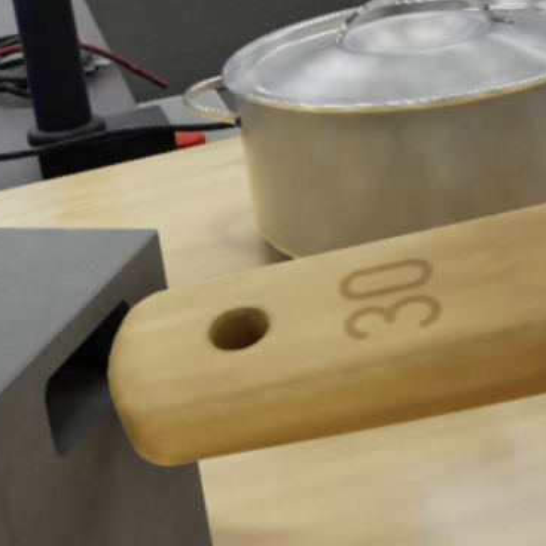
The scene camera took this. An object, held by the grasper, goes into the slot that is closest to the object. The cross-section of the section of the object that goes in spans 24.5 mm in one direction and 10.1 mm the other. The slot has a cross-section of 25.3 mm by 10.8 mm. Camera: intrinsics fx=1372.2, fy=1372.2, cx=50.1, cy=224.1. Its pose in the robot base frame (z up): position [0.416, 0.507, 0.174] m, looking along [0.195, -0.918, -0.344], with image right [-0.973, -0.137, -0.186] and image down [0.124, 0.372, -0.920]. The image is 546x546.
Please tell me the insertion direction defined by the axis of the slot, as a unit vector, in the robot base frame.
[0.94, -0.33, 0.00]
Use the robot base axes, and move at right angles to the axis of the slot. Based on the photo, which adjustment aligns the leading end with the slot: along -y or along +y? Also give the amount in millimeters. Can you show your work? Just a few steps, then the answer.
Move down in the image ≈ -1.1 mm, along [0.17, 0.48, -0.86]
Move farther from the camera ≈ 1.5 mm, along [-0.28, -0.81, -0.51]
y: -1.1 × 0.48 + 1.5 × -0.81 = -1.7 mm
Final answer: 1.7 mm -y
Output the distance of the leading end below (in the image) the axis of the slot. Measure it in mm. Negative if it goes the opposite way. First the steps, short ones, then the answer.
Leading end at [115, 385], slot at [94, 375]
Gap along the axis ≈ 3.8 mm
Pushed straight in, it lands at [88, 383]
Its miss has a component of 8.3 px down in the image
Scale that way ≈ 7.88 px/mm
Offset = 8.3 / 7.88 = 1.1 mm
Final answer: 1.1
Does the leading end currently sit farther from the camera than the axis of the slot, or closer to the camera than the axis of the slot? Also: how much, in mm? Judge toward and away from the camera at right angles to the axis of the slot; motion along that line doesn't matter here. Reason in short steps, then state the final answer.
Leading end at [115, 385], slot at [94, 375]
Gap along the axis ≈ 3.8 mm
Pushed straight in, it lands at [88, 383]
Its miss has a component of 5.4 px closer to the camera
Scale that way ≈ 3.59 px/mm
Offset = 5.4 / 3.59 = 1.5 mm
Final answer: 1.5 mm closer
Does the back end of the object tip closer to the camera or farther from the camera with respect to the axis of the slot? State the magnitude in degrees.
12 degrees farther
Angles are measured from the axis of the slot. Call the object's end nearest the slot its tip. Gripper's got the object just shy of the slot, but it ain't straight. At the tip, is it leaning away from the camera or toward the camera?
Toward
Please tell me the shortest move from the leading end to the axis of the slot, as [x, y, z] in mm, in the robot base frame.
[-0.6, -1.7, 0.2]
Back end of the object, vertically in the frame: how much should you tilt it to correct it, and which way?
14°, down
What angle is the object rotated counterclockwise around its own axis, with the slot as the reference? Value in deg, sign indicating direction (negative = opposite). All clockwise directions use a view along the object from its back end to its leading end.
15
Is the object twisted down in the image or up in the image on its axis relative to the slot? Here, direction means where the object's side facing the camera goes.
Down
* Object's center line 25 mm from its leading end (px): [312, 347]
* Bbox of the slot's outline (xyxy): [41, 294, 140, 464]
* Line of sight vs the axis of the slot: 63 degrees
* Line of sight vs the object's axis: 76 degrees
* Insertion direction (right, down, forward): [-0.87, -0.01, 0.49]
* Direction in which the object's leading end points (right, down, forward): [-0.94, 0.22, 0.26]
